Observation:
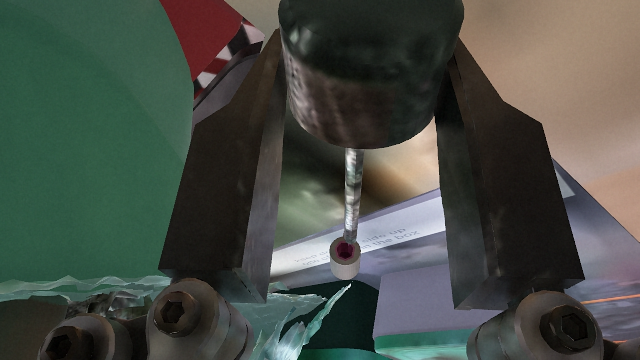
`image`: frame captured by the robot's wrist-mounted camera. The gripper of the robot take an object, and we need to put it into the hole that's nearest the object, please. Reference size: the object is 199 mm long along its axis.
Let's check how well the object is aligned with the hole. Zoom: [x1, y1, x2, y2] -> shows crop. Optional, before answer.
[270, 170, 370, 270]
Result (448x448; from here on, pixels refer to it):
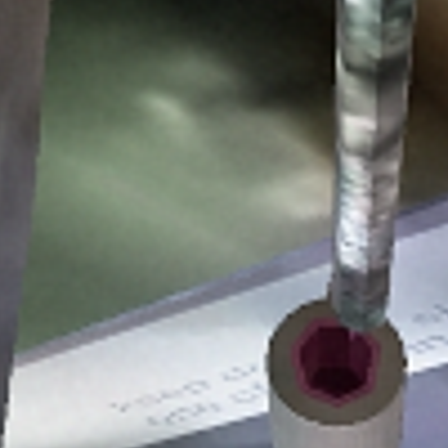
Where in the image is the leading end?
x=360, y=307
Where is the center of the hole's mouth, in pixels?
x=336, y=360
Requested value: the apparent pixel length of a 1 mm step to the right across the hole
8.6
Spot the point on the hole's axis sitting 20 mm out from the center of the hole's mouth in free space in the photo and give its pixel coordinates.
x=336, y=285
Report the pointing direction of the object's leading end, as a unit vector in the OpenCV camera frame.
[0.04, 0.56, 0.83]
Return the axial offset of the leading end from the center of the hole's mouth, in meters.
0.0110 m
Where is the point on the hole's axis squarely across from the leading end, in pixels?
x=336, y=320
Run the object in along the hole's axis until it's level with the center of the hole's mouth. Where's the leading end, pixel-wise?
x=359, y=347
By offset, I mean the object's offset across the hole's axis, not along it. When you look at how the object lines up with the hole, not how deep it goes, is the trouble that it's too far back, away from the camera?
Yes
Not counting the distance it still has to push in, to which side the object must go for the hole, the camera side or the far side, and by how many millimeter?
To the camera side, 1.6 mm.
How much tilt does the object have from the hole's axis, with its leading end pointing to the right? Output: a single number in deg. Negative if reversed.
-1
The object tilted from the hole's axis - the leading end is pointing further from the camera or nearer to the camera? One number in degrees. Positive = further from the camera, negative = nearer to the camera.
-1
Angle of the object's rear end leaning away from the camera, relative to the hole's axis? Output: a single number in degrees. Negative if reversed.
1
